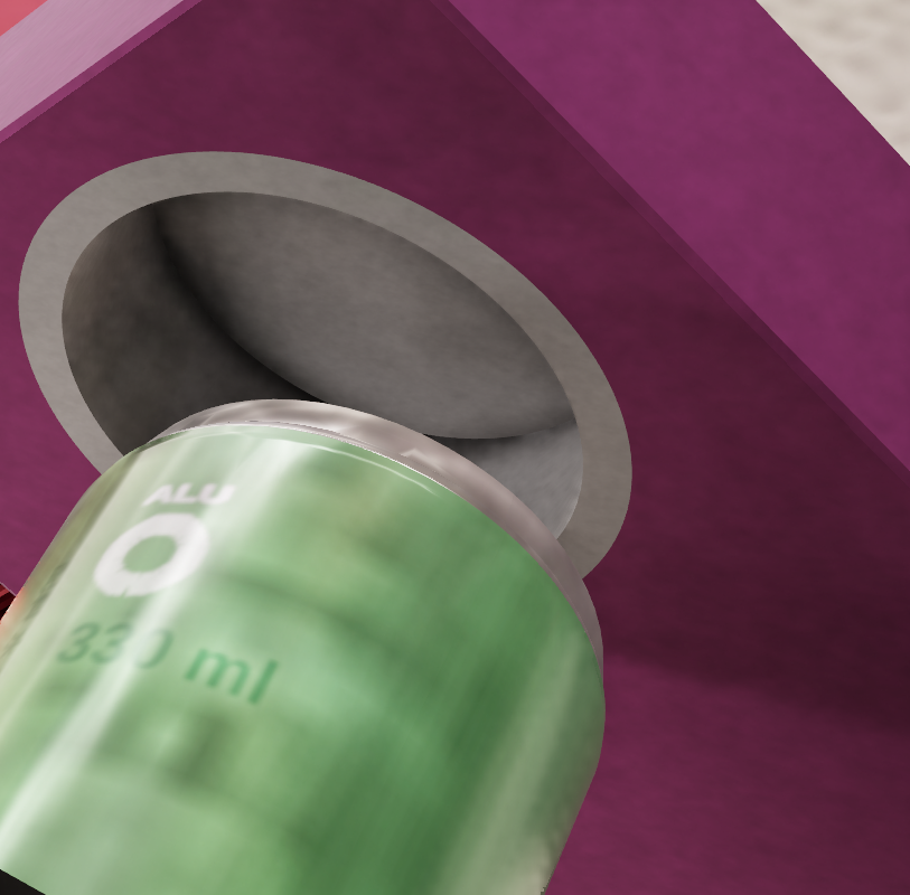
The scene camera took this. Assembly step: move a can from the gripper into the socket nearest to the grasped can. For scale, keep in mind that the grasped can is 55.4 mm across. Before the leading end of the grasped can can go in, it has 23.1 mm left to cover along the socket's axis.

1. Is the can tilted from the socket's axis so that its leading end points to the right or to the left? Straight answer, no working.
right
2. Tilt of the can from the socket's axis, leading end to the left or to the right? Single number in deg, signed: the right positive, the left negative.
2
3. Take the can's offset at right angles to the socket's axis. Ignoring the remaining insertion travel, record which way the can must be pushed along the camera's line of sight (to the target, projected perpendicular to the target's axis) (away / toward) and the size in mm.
Away, 4.9 mm
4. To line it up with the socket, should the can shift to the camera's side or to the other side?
the other side
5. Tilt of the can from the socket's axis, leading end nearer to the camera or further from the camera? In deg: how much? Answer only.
5 degrees further
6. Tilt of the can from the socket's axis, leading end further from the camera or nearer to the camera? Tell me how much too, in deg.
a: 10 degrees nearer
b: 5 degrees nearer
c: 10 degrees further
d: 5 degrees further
d
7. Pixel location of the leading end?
(356, 595)
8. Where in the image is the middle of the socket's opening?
(315, 404)
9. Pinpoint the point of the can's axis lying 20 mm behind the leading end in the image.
(278, 741)
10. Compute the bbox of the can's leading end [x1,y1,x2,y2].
[119, 393, 607, 778]
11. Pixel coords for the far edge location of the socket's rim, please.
(248, 549)
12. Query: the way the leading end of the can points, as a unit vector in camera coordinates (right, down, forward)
[0.40, -0.64, 0.66]
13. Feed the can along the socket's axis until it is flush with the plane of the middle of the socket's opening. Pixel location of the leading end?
(434, 429)
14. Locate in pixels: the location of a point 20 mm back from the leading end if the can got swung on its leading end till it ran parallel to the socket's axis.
(281, 754)
